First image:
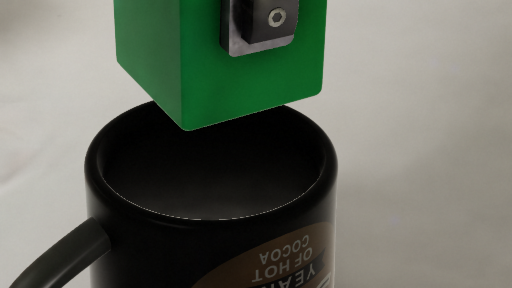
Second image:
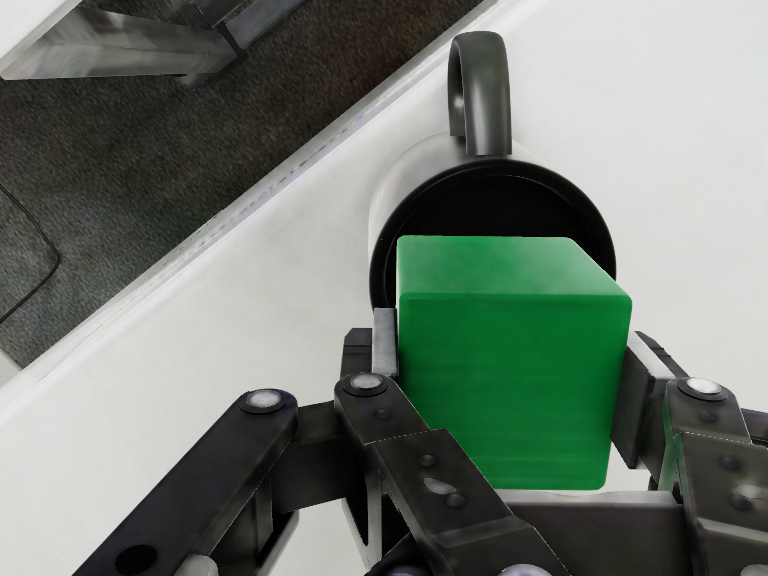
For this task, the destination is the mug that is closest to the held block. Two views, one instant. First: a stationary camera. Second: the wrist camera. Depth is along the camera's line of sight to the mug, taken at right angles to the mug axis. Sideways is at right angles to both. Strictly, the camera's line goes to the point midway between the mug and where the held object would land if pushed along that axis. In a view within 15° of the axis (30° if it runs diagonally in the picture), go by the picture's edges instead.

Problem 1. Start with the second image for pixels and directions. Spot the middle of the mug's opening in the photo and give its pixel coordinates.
(493,286)
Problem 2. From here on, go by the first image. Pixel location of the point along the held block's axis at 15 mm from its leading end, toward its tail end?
(217,37)
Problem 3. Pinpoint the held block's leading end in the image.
(217,79)
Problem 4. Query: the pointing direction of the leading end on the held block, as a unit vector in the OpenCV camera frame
[-0.02, 0.84, 0.54]
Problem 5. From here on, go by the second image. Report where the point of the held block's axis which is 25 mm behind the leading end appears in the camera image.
(492,352)
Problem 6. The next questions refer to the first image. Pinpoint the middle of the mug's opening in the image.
(211,152)
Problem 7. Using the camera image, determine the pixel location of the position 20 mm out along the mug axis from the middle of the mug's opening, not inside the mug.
(211,102)
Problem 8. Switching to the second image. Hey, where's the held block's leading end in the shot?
(479,315)
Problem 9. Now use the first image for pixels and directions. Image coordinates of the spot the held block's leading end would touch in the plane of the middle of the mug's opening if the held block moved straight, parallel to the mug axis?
(217,168)
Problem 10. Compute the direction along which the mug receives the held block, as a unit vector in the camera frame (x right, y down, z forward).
[-0.01, 0.84, 0.54]
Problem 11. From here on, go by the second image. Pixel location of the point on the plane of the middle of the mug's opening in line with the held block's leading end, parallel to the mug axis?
(465,278)
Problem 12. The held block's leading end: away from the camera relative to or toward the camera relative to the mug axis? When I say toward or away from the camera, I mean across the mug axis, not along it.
Toward
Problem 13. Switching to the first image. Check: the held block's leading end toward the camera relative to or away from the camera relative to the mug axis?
Toward
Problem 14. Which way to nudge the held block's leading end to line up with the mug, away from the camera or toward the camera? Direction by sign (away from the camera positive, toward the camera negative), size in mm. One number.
10.3
